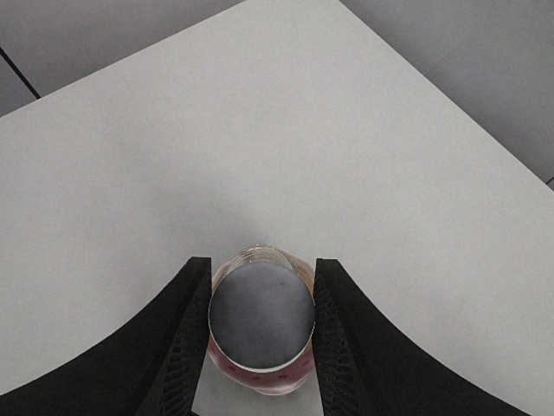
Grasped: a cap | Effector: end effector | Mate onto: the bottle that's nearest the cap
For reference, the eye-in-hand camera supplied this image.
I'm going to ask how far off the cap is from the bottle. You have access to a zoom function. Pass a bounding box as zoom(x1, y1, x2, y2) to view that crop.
zoom(130, 146, 400, 416)
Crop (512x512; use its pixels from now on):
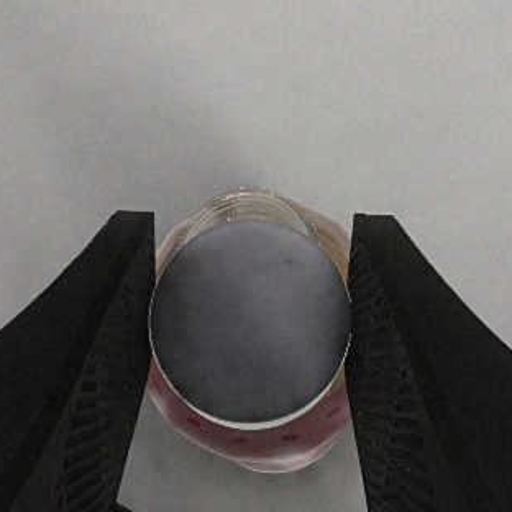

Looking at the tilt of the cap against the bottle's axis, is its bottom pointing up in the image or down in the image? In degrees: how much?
0°

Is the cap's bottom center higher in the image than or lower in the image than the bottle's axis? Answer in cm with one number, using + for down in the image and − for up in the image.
1.6
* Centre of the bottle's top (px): (246, 249)
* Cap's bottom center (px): (252, 329)
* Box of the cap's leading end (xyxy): [159, 239, 345, 429]
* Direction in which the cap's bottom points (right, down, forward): [-0.01, 0.44, 0.90]
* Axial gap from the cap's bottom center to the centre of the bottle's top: 0.9 cm
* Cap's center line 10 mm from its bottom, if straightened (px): (249, 317)
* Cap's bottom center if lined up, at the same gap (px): (243, 233)
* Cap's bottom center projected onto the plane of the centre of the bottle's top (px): (255, 339)
